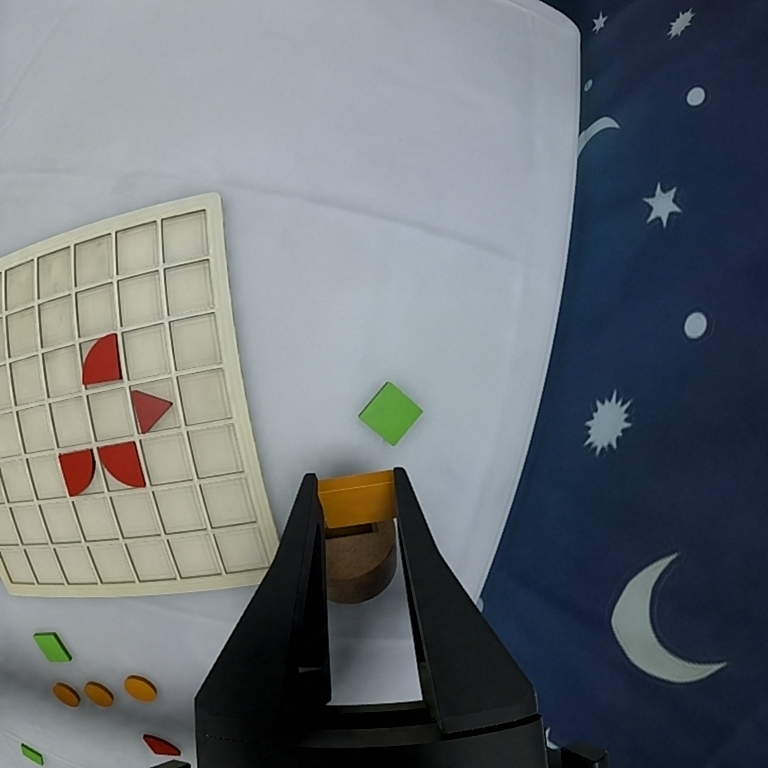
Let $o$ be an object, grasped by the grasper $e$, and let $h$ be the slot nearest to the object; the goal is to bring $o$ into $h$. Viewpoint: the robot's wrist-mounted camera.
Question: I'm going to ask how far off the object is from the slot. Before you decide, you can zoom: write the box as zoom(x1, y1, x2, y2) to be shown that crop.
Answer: zoom(300, 450, 470, 620)
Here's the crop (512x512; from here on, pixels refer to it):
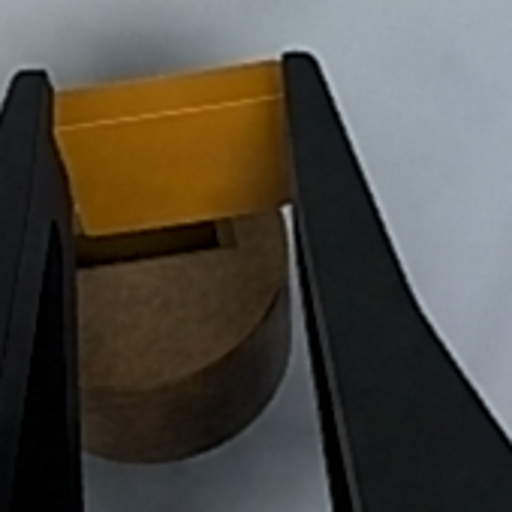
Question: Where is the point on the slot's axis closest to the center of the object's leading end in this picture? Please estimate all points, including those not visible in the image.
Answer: [102, 138]
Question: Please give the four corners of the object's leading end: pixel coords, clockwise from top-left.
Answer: [82, 202], [287, 171], [294, 205], [86, 237]
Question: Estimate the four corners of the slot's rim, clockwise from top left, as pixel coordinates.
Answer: [36, 241], [213, 215], [219, 247], [39, 274]
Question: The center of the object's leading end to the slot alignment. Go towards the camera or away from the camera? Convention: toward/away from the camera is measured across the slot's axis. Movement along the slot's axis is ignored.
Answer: away
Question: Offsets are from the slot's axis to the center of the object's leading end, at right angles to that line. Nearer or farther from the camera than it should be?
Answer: nearer
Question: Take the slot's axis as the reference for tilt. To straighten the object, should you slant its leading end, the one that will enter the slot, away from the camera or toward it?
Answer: toward
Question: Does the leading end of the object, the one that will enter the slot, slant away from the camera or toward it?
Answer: away
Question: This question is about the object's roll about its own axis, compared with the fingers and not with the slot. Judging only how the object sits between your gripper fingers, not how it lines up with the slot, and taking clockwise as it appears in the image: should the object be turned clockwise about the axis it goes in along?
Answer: Yes
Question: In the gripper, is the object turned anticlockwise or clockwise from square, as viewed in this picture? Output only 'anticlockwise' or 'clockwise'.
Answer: anticlockwise
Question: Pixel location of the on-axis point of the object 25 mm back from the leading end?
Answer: [168, 96]
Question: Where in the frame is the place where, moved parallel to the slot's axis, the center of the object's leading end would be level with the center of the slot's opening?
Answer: [203, 307]
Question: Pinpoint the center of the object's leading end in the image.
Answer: [187, 205]
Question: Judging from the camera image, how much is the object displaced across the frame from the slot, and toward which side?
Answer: 8.9 mm toward the right
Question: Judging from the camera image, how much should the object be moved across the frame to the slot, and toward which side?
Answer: 8.9 mm toward the left
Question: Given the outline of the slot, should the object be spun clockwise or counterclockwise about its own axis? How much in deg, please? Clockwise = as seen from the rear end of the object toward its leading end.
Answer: counterclockwise, 1 degree
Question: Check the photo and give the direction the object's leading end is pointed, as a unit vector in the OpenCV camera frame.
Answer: [0.04, 0.73, 0.69]
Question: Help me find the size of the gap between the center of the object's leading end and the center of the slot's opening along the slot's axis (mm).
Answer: 26.8 mm
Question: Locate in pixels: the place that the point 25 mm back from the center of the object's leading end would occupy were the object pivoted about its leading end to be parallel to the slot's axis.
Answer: [168, 78]
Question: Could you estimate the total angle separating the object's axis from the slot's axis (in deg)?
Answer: 6 degrees
